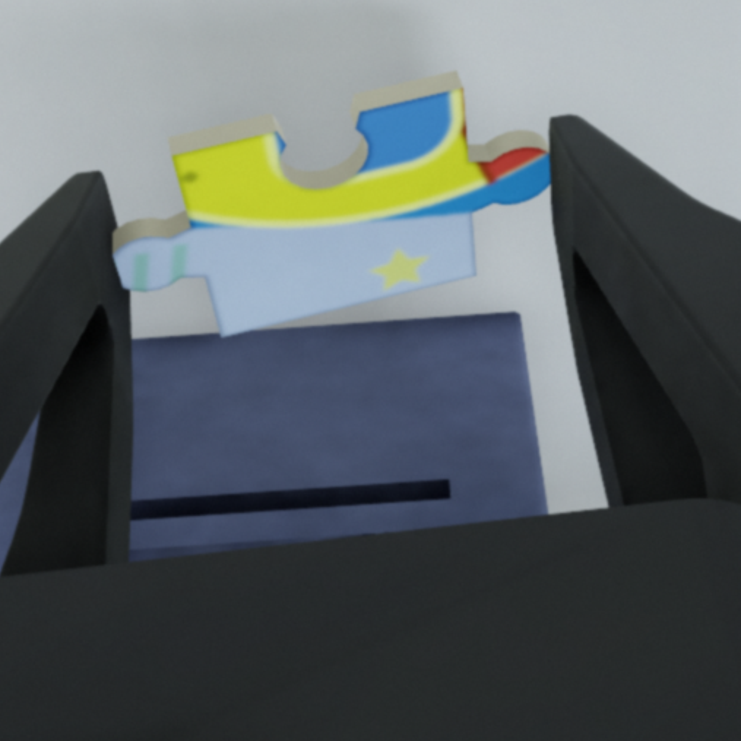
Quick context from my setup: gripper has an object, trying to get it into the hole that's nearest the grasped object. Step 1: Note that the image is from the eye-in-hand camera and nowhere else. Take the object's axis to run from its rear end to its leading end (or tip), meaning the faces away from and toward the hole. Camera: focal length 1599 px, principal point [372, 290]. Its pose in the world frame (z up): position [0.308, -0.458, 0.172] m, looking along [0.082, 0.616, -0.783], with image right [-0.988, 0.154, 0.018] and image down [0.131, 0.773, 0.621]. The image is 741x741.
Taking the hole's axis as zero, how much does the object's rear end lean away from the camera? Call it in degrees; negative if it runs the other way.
-12
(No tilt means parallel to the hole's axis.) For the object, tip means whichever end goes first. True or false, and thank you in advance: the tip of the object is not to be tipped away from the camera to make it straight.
True
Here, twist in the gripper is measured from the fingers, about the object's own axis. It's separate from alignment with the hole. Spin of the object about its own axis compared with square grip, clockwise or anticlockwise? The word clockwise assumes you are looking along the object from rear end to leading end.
Anticlockwise
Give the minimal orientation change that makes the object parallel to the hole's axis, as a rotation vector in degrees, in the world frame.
[12, -1, -1]
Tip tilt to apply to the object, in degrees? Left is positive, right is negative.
+3°
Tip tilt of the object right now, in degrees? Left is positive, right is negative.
-3°
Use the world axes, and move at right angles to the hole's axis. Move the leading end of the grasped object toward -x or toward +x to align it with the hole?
+x
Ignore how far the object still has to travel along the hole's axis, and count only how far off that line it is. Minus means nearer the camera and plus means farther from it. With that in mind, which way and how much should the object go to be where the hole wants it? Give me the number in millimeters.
+2 mm
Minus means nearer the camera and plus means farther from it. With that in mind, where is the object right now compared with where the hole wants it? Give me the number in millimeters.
-2 mm
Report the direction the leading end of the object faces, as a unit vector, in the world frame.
[0.05, 0.98, -0.21]
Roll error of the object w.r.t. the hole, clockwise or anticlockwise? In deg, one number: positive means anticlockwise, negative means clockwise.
+11
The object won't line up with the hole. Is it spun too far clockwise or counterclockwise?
It's spun 11° too far counterclockwise.
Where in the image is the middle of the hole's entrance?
[254, 502]
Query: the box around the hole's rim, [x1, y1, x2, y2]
[58, 479, 450, 525]
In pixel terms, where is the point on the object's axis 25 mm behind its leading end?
[319, 137]
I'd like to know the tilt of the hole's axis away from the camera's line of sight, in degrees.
45 deg
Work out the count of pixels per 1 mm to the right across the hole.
8.1
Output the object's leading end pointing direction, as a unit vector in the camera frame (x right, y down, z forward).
[0.09, 0.63, 0.77]
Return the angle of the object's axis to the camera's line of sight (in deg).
40 deg
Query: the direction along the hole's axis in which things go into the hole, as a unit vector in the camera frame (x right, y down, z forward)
[0.08, 0.78, 0.62]
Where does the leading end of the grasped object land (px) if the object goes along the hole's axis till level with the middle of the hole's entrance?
[369, 497]
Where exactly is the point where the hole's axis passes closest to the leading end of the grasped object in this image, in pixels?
[218, 303]
